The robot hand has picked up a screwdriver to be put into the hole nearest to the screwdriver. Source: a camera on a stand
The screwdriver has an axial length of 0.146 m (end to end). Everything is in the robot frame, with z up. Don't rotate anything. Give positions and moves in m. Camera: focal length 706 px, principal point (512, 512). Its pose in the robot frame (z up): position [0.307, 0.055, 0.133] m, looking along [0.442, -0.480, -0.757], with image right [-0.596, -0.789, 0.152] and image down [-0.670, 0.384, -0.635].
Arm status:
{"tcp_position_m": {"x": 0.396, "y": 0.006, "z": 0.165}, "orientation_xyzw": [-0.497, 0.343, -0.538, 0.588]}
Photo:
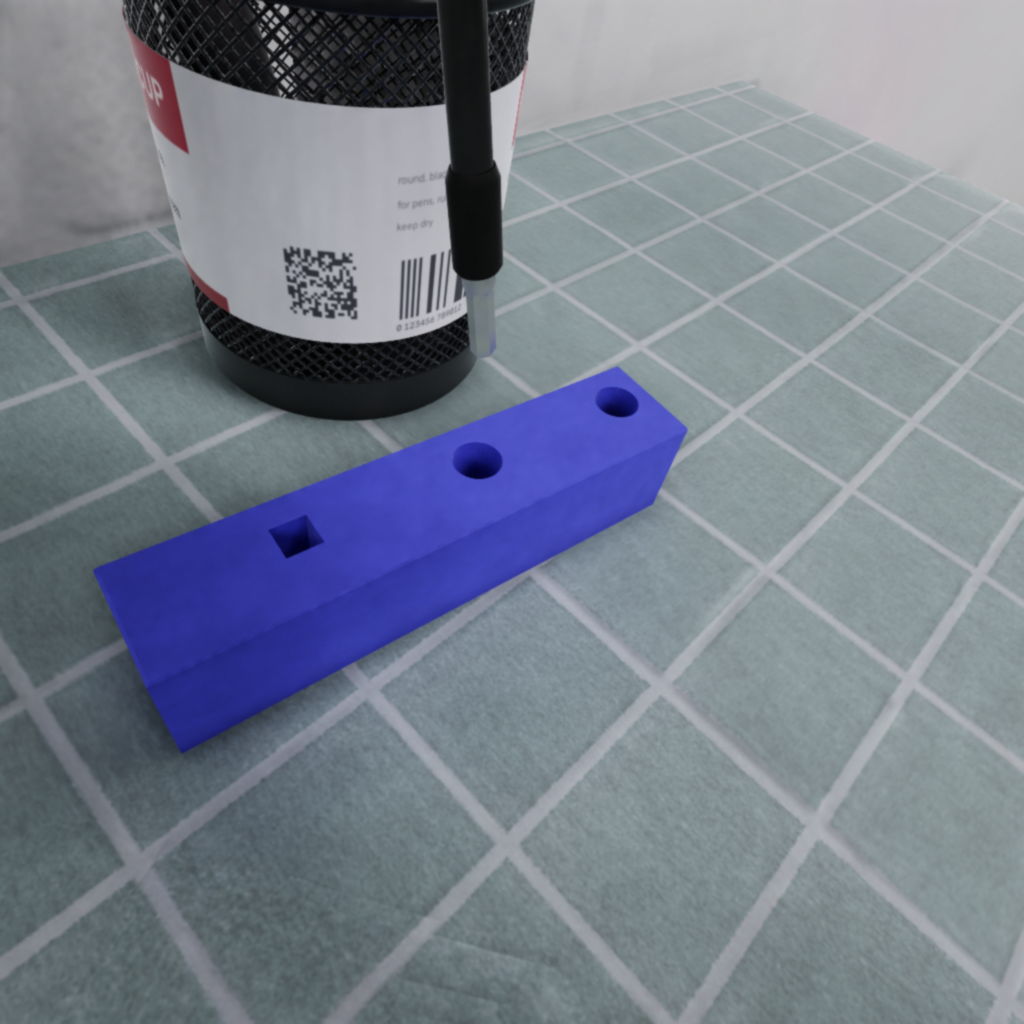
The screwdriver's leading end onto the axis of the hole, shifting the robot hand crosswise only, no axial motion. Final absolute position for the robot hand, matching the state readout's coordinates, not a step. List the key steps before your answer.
Now at {"x": 0.396, "y": 0.006, "z": 0.165}
Move by {"x": 0.001, "y": -0.004, "z": 0.000}
x: 0.396 + 0.001 = 0.397
y: 0.006 - 0.004 = 0.002
z: 0.165 + 0.000 = 0.165
Answer: {"x": 0.397, "y": 0.002, "z": 0.165}

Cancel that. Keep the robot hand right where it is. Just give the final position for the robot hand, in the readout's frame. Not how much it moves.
{"x": 0.396, "y": 0.006, "z": 0.165}
